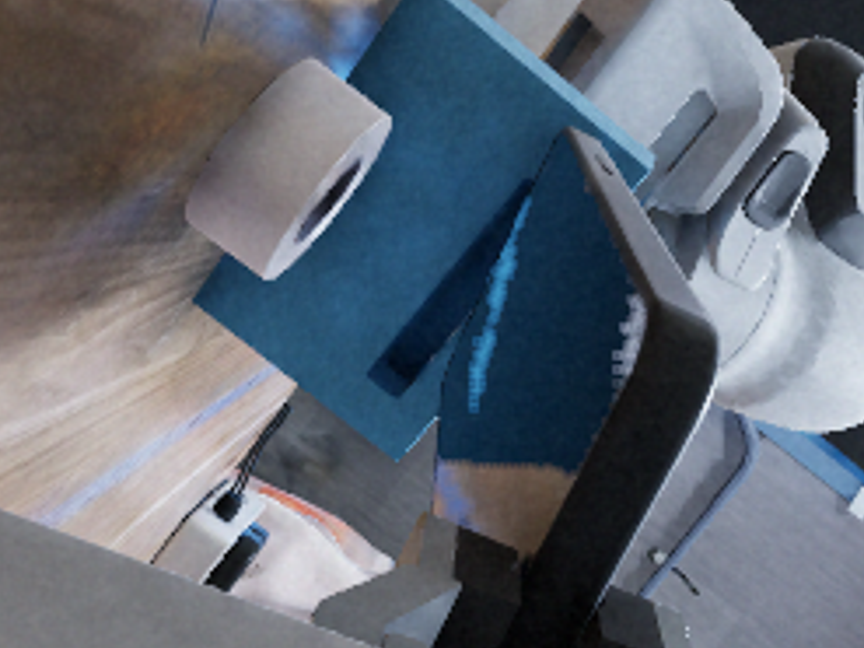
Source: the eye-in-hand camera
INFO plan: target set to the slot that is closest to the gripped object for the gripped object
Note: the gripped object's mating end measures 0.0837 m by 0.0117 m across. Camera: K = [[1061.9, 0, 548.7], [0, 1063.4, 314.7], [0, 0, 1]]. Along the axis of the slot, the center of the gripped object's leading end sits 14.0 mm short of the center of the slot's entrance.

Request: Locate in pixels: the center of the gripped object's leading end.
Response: (517,260)

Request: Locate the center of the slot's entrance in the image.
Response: (458,294)

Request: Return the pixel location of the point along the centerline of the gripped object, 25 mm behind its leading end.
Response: (520,286)

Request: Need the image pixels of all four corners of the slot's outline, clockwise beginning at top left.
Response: (526,176), (562,205), (397,401), (364,375)

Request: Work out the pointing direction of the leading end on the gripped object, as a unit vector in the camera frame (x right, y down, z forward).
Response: [-0.06, -0.32, 0.94]

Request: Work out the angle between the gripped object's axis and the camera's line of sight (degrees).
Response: 16

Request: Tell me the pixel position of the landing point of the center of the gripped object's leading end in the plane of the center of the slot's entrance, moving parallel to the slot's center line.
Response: (526,246)

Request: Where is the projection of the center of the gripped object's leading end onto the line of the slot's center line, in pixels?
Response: (447,310)

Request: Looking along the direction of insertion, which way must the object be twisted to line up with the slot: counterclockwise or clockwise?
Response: clockwise

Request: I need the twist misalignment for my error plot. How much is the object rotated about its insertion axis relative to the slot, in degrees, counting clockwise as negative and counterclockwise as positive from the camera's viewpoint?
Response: 13°

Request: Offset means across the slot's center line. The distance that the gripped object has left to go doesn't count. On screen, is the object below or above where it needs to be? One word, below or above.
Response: above

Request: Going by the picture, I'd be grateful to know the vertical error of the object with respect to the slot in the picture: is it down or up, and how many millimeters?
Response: Up, 16.3 mm

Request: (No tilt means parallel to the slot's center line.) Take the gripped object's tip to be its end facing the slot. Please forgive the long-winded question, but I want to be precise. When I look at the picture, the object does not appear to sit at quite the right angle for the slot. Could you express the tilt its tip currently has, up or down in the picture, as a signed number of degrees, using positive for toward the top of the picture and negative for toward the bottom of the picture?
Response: -2°

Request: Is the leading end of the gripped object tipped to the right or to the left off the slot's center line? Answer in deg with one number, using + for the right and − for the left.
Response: -13
